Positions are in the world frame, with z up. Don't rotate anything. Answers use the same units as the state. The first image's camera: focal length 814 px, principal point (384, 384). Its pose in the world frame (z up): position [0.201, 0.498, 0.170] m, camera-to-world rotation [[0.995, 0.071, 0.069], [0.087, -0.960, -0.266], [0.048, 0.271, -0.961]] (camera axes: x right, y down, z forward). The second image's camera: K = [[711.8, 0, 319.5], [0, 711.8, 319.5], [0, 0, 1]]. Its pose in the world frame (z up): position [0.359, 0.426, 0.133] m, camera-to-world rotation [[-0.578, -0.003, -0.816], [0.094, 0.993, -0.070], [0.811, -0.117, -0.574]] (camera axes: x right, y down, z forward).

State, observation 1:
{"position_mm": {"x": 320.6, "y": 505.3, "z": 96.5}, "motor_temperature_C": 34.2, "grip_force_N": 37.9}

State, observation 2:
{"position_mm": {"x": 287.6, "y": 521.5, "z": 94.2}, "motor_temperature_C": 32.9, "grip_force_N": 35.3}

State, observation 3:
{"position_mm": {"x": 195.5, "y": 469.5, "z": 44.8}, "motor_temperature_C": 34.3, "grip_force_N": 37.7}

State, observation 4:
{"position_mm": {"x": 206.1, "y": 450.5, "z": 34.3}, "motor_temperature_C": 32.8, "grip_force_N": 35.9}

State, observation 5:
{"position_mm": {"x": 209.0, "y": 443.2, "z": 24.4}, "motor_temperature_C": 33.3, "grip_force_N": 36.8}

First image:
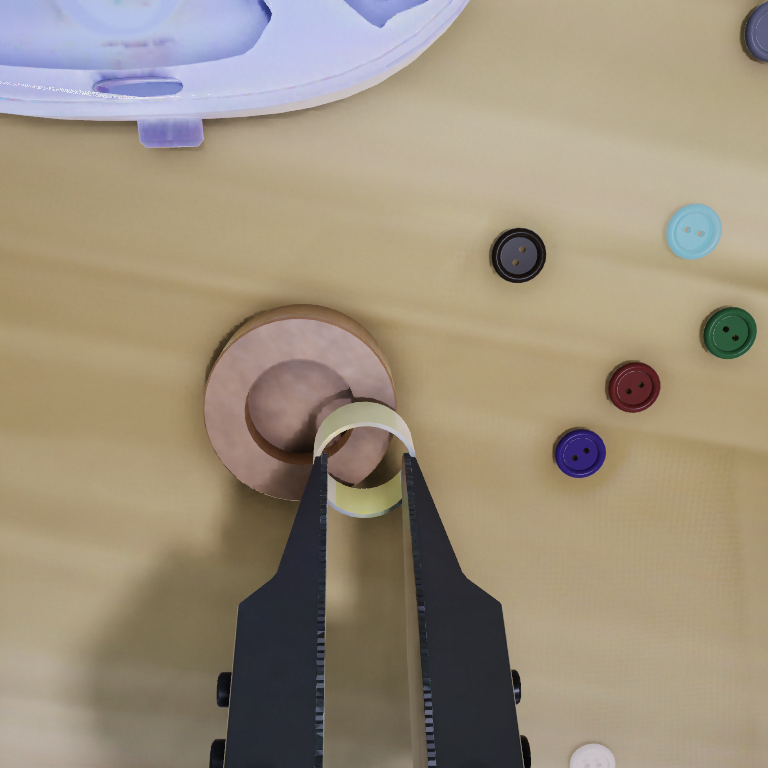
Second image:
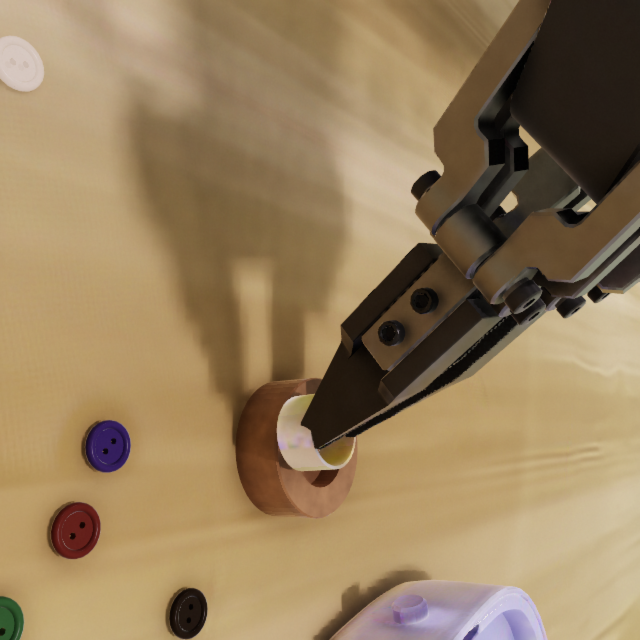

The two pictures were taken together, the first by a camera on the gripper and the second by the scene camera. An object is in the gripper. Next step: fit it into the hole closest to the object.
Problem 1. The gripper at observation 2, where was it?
{"x": 287.6, "y": 521.5, "z": 94.2}
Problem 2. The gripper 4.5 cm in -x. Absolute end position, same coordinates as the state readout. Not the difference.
{"x": 164.0, "y": 443.2, "z": 24.4}
